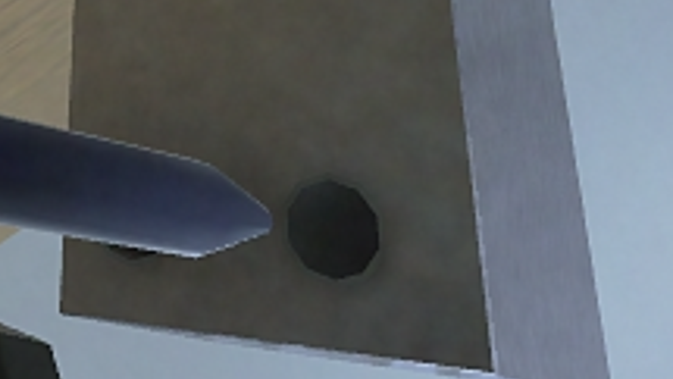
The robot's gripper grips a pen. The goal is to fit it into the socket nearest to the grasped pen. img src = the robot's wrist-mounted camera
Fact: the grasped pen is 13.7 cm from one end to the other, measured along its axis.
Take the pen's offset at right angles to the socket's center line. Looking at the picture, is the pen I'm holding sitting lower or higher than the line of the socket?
lower
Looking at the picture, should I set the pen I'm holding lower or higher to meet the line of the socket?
higher
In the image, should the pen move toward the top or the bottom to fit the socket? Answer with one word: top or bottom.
top
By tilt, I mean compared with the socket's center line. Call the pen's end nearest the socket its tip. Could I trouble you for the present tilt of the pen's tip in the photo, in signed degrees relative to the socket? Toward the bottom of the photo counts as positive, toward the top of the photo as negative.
-5°
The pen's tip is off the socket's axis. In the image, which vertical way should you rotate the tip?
Down
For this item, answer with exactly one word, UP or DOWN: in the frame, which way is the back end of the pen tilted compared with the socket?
DOWN
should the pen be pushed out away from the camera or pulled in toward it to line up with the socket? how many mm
pulled in toward the camera, 1 mm
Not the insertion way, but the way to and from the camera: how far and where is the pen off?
1 mm too far from the camera
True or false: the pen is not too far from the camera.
False
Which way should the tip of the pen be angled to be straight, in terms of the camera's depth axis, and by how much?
Away from the camera, 11°
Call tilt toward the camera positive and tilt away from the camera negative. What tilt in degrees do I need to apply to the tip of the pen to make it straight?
-11°
